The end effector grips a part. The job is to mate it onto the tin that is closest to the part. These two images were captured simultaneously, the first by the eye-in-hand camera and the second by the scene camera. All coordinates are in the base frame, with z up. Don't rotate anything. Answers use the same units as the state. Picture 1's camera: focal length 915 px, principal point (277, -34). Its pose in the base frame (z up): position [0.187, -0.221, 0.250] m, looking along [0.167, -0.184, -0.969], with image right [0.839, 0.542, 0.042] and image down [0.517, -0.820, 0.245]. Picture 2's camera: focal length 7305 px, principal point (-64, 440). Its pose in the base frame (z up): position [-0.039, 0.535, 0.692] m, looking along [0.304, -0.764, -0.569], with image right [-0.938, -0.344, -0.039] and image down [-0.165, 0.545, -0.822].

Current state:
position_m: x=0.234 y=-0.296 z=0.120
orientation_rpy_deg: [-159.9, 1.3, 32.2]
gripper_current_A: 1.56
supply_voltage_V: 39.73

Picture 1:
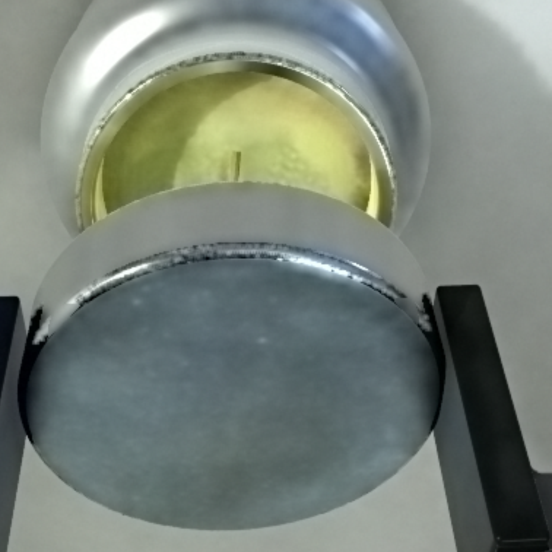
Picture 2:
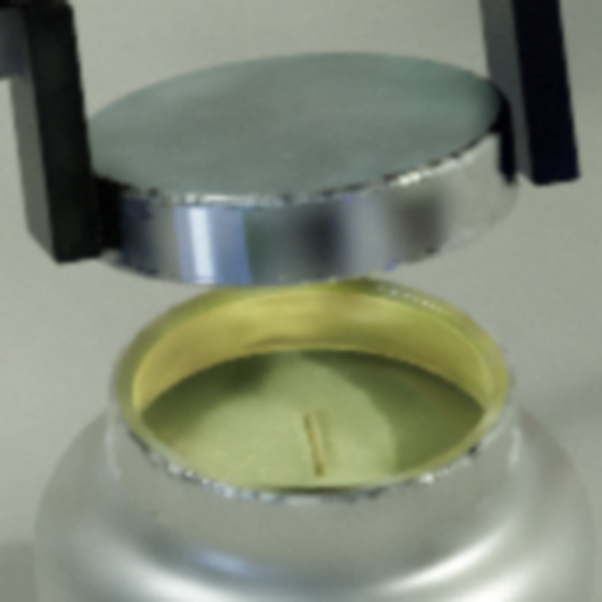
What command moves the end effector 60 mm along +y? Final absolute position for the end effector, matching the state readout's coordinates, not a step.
x=0.234 y=-0.236 z=0.120
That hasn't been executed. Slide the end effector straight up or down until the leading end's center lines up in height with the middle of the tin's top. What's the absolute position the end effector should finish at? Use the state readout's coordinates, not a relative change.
x=0.234 y=-0.296 z=0.097
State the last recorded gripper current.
1.56 A
